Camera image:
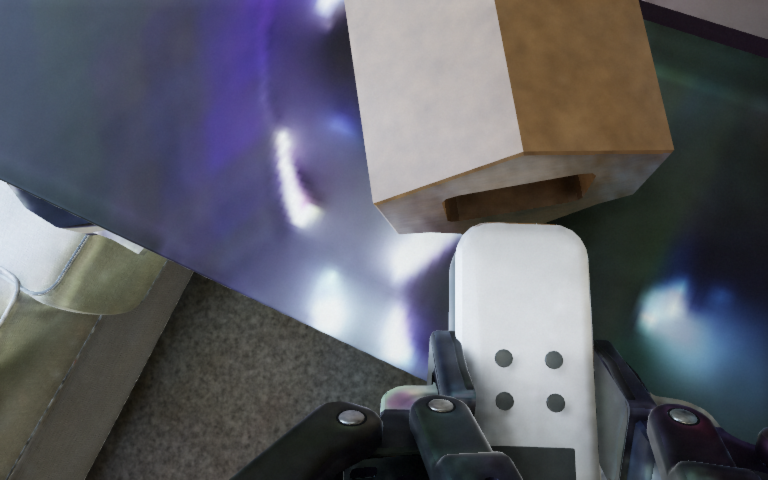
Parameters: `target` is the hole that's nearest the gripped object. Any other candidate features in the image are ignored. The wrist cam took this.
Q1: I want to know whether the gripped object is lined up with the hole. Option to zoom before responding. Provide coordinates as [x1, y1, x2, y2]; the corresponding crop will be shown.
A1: [308, 20, 768, 480]
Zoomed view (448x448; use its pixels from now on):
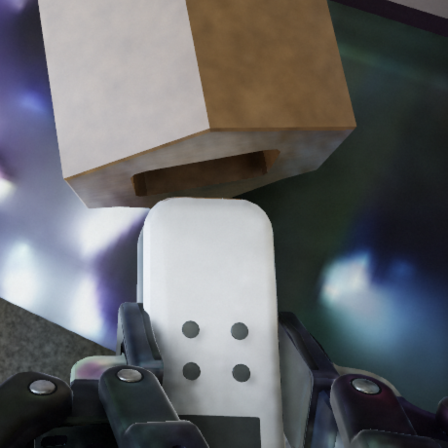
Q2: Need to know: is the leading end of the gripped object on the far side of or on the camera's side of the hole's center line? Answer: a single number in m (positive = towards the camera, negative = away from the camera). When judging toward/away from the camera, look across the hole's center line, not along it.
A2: -0.0102
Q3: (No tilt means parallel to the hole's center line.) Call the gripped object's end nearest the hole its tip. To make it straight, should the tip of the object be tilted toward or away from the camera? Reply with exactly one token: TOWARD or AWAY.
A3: TOWARD
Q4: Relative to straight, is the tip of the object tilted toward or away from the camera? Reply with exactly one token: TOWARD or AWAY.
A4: AWAY
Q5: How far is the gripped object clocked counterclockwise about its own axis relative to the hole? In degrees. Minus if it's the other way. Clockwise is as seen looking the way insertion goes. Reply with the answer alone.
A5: -9.4
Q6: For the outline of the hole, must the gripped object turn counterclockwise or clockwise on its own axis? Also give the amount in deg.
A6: Counterclockwise, 9.4 degrees
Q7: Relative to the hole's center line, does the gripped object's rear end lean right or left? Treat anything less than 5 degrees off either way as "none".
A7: Left
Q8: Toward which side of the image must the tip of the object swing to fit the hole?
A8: Left
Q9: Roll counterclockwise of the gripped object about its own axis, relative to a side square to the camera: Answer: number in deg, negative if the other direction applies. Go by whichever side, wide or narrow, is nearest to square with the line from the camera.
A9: -11.2
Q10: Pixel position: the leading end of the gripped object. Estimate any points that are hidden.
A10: (200, 208)
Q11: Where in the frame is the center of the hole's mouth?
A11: (202, 174)
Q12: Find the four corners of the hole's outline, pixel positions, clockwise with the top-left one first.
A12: (128, 174), (283, 146), (265, 175), (136, 197)
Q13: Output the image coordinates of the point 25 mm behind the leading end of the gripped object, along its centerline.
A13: (202, 295)
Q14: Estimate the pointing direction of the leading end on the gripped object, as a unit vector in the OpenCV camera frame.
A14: [0.03, -0.96, 0.29]
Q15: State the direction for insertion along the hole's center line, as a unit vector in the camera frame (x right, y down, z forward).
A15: [-0.14, -0.97, 0.19]
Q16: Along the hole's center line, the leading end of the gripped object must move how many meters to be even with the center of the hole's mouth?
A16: 0.0072 m
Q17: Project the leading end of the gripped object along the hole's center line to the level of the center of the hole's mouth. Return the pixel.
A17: (196, 183)
